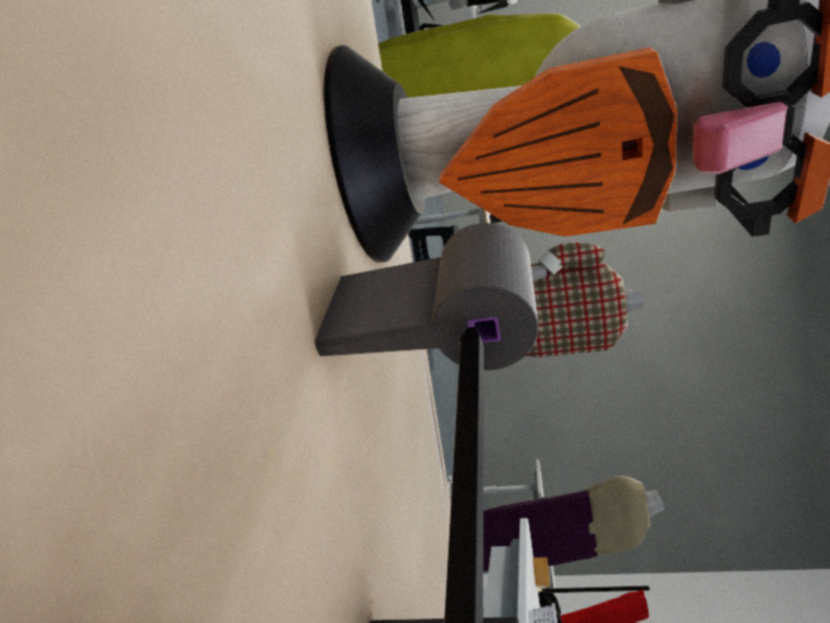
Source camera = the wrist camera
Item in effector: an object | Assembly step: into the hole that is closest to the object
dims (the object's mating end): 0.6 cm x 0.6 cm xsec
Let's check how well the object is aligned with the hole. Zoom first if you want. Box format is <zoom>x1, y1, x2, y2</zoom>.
<zoom>390, 270, 530, 410</zoom>
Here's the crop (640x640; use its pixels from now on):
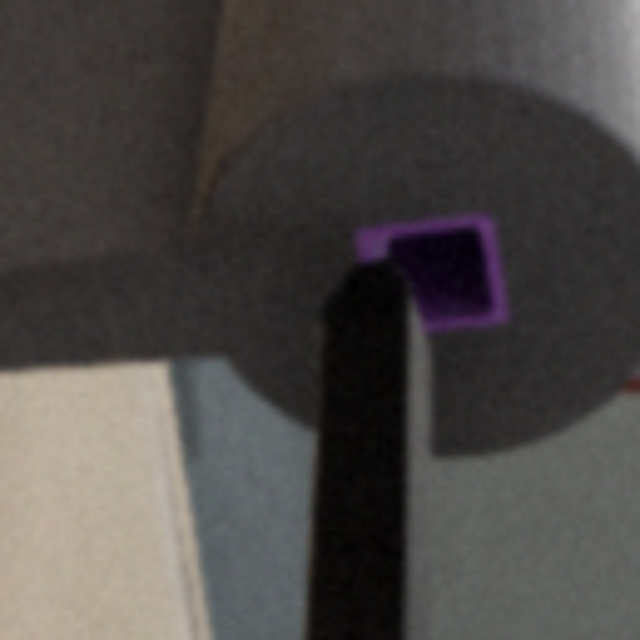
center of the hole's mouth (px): (432, 276)
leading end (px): (378, 274)
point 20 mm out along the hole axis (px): (431, 465)
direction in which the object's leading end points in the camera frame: [0.10, -0.59, 0.80]
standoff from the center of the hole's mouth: 2.1 mm
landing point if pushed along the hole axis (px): (379, 256)

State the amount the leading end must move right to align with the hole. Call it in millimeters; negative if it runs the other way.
+3.7

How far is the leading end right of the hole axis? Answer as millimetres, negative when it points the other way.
-3.7

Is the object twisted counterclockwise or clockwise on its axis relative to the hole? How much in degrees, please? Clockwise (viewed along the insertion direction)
6 deg counterclockwise

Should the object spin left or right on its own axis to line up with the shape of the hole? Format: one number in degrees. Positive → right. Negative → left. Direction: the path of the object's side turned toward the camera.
+6

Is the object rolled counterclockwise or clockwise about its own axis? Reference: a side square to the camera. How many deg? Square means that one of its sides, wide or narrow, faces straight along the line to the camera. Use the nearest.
16 deg counterclockwise

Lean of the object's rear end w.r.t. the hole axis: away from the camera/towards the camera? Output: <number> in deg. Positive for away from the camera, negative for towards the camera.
+1

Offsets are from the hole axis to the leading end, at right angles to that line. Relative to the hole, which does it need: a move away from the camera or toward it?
away
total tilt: 1 deg
